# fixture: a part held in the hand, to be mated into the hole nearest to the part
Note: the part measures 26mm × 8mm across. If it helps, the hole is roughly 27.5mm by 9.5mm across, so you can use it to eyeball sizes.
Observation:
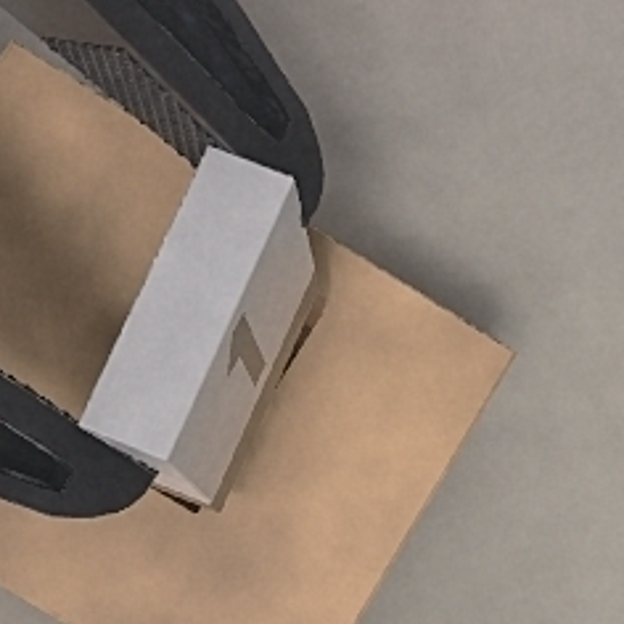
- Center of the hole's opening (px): (227, 383)
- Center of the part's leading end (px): (238, 387)
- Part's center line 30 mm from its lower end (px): (196, 314)
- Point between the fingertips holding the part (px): (201, 334)
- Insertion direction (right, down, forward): [-0.15, 0.13, 0.98]
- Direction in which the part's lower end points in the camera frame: [-0.02, 0.22, 0.98]
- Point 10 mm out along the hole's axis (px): (227, 371)
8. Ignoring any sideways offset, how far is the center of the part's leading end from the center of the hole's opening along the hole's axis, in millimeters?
Unclear when looking along the axis: about 0 to 16 mm. A look from the side would settle it.
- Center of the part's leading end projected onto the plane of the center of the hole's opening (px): (237, 394)
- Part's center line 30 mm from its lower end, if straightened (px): (243, 344)
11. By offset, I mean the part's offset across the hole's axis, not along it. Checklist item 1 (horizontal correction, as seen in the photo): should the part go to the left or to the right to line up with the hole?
Left
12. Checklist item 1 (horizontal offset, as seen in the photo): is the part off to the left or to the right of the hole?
Right
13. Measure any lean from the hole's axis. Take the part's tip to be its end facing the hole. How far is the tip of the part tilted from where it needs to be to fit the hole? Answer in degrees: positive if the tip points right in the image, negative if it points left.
+8°
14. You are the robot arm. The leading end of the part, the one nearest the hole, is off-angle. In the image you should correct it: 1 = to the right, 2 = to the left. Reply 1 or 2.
2
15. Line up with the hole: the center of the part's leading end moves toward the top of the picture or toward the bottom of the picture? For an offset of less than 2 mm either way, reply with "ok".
ok
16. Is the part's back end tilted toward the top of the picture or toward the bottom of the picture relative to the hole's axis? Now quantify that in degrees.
Up, 5°
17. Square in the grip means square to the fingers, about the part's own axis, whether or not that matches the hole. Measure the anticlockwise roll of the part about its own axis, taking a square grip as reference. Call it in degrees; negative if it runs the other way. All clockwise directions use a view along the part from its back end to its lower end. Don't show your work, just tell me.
8
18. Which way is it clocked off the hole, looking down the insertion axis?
Counterclockwise
